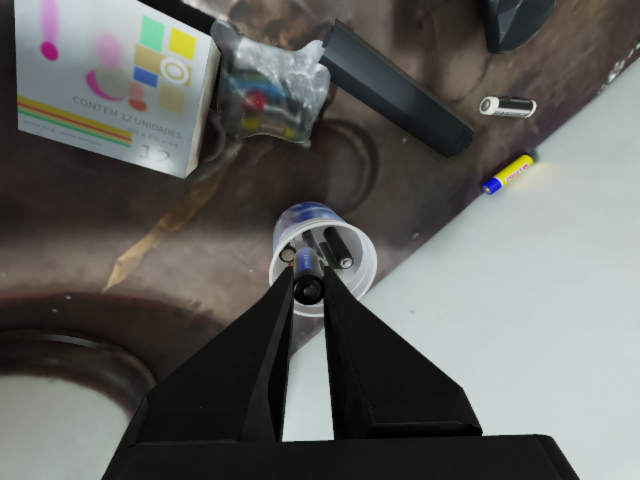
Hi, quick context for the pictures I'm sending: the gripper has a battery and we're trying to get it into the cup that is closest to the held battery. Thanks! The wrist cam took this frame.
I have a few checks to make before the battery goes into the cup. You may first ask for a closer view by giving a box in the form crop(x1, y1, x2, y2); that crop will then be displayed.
crop(130, 80, 450, 400)
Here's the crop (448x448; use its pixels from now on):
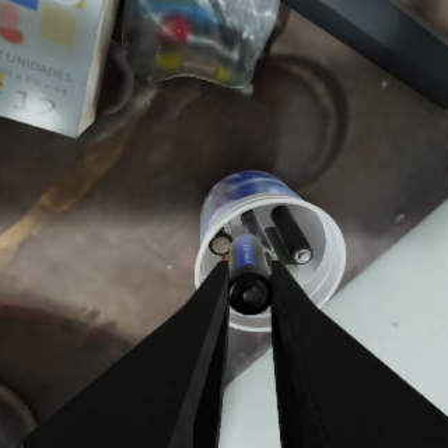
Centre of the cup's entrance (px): (273, 271)
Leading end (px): (246, 249)
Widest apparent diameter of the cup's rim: 148 px
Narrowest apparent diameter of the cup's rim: 120 px
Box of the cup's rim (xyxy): [199, 203, 342, 328]
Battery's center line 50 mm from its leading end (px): (250, 296)
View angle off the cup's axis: 36°
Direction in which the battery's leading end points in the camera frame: [-0.08, -0.22, 0.97]
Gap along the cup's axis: 2.1 cm
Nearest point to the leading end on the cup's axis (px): (284, 294)
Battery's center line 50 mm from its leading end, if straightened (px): (274, 327)
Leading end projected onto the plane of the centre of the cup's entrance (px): (238, 228)
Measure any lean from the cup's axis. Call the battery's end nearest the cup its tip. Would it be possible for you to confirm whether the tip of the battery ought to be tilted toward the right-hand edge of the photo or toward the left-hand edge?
It ought to be tilted toward the left-hand edge.
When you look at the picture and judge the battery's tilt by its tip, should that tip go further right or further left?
The tip should go further left.
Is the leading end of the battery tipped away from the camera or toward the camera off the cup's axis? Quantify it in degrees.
Away, 15°
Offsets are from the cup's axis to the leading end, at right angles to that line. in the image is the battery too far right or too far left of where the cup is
too far left
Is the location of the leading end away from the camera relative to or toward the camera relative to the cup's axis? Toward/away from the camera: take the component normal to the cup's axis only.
Toward
